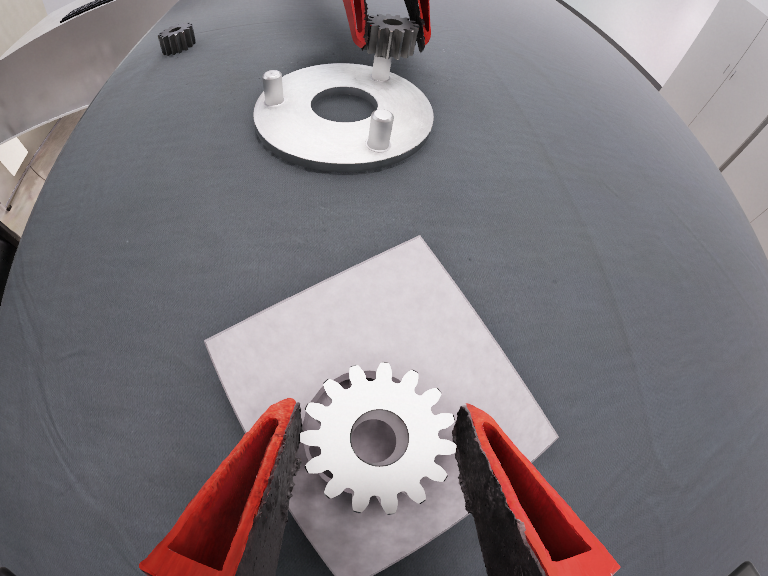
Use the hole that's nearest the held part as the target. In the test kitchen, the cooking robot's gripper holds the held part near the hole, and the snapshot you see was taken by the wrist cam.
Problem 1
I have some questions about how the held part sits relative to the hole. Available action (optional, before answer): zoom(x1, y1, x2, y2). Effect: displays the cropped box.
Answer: zoom(230, 306, 500, 576)
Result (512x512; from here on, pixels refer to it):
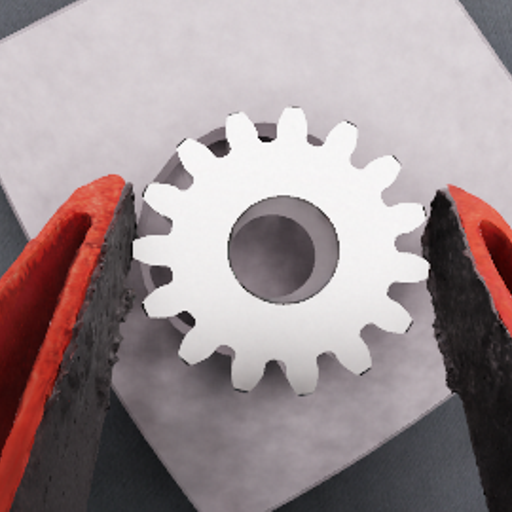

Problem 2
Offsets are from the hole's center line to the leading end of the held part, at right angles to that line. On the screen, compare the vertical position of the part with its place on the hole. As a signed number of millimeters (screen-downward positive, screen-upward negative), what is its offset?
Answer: +2.9 mm

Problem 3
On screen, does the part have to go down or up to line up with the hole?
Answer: Up

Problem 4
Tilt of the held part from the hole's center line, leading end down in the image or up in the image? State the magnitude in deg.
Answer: 2.5° down

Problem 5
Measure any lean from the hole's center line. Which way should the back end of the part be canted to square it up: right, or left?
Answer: It should be canted right.

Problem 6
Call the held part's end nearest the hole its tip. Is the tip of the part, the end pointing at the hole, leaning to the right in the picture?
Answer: Yes

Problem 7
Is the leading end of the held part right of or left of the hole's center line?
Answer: Right

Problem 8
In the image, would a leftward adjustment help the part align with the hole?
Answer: Yes
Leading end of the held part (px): (272, 256)
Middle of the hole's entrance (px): (259, 240)
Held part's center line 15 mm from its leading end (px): (278, 252)
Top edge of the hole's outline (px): (260, 122)
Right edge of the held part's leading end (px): (391, 253)
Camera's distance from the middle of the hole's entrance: 12.3 cm

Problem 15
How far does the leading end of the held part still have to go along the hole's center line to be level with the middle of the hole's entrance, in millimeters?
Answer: Can't tell exactly when looking along the axis: about 0 to 12 mm. A look from the side would help.
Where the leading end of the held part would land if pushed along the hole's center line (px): (269, 255)
